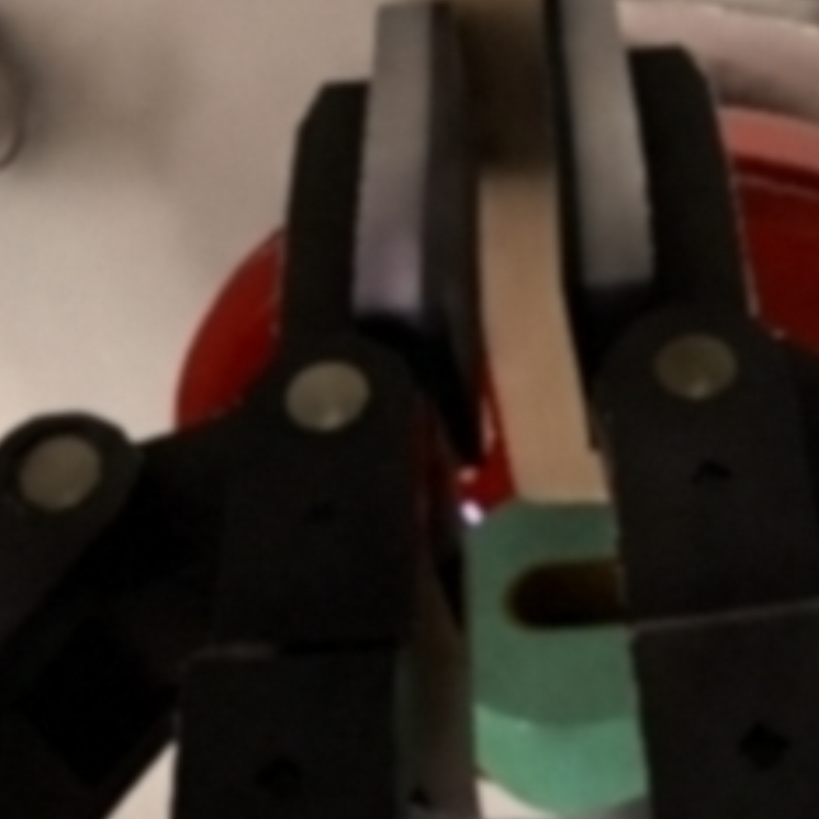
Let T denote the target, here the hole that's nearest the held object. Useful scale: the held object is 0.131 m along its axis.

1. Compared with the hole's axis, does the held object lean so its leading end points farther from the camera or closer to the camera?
Farther
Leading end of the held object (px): [571, 490]
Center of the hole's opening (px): [581, 593]
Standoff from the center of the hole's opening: 21.8 mm
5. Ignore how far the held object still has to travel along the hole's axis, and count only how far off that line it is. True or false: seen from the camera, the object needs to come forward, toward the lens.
False
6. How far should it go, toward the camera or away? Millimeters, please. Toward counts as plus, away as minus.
-1.9 mm
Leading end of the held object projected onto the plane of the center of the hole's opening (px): [602, 599]
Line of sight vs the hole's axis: 40°
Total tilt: 10°
